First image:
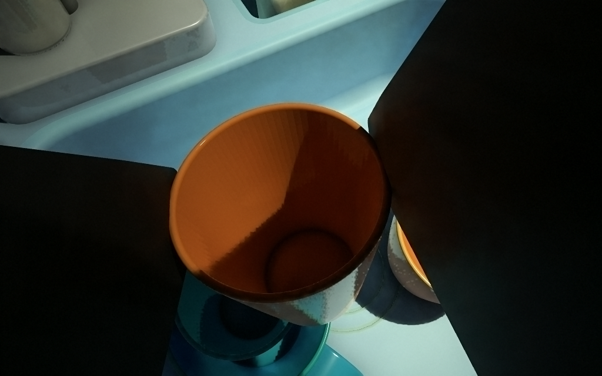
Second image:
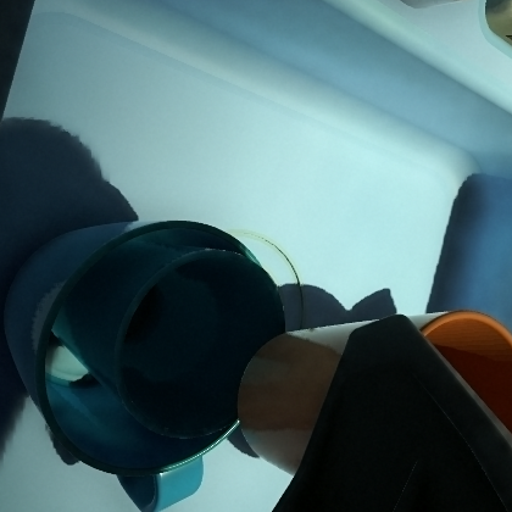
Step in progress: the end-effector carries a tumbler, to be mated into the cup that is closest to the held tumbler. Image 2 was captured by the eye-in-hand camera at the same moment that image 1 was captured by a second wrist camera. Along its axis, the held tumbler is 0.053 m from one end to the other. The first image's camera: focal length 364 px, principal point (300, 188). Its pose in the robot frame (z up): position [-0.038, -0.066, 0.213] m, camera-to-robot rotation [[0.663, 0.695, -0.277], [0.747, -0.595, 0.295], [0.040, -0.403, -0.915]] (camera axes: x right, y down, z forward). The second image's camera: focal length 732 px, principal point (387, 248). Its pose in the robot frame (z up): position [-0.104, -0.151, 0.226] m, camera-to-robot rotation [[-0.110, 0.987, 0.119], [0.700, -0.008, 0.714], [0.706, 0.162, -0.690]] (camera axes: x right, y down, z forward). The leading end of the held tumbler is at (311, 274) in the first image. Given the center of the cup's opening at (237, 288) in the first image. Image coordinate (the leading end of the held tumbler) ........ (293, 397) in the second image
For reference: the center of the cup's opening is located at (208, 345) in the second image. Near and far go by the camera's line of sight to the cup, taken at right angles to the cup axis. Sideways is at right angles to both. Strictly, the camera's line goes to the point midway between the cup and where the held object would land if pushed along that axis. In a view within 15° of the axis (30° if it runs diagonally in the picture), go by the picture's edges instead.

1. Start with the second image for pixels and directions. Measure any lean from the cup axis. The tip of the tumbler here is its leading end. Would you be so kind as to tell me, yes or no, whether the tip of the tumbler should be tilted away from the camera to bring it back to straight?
No

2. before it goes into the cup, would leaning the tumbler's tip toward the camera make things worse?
no

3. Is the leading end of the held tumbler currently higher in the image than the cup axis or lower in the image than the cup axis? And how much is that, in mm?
2 mm lower

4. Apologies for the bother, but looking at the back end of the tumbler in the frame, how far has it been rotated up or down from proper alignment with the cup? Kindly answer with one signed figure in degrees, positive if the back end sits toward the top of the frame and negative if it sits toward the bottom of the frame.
+9°

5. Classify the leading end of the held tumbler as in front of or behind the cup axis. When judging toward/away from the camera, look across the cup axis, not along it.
Behind

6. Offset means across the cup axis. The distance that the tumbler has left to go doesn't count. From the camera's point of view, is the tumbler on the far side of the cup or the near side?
The far side
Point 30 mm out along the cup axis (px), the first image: (221, 269)
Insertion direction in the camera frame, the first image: [-0.04, 0.40, 0.91]
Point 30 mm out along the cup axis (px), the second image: (296, 386)
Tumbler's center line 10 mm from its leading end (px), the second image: (320, 402)
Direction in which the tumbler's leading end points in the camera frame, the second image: [-0.67, 0.05, 0.74]
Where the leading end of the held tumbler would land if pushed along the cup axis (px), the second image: (276, 389)
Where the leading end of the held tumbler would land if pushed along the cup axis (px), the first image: (309, 278)

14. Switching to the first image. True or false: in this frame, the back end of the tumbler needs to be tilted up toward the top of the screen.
False

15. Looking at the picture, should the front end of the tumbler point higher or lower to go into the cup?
higher
